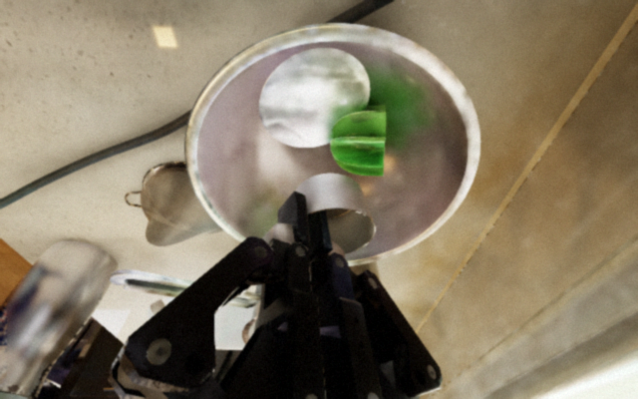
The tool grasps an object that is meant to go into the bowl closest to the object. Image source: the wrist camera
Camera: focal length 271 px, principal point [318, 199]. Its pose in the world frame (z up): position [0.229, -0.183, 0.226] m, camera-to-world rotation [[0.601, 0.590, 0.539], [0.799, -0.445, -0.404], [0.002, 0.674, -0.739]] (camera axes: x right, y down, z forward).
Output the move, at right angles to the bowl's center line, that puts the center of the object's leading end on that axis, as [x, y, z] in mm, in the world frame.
[0.9, 2.1, 0.0]

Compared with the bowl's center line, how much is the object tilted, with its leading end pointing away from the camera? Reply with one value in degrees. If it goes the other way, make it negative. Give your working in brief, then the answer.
Leading end at [328, 196]
30 mm back along its center line: [331, 233]
If it were straight, that would be at [329, 229]
The difference has a component of 4.1 px farther from the camera
At about 1.08 px/mm, that's 4.1 / 1.08 = 3.8 mm
Its rear end leans asin(3.8 / 30) = 7° that way, so its leading end points closer to the camera
Answer: -7

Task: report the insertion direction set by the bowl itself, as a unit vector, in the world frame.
[0.00, 0.00, -1.00]

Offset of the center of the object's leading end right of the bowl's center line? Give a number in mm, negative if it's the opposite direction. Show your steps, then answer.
Leading end at [328, 196], bowl at [331, 188]
Gap along the axis ≈ 8.3 mm
Pushed straight in, it lands at [327, 188]
Its miss has a component of 3.2 px left
Scale that way ≈ 1.41 px/mm
Offset = 3.2 / 1.41 = 2.3 mm
Answer: -2.3

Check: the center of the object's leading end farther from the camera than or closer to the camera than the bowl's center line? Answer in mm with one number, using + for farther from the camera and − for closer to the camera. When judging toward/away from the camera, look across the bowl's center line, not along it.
0.4

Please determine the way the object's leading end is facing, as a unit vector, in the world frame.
[-0.13, 0.04, -0.99]

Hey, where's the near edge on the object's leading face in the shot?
[327, 171]

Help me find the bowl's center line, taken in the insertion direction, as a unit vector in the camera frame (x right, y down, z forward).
[0.00, -0.67, 0.74]

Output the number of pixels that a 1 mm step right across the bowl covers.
1.4

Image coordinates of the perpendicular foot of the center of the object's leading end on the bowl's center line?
[331, 195]

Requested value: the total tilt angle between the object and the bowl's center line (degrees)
8
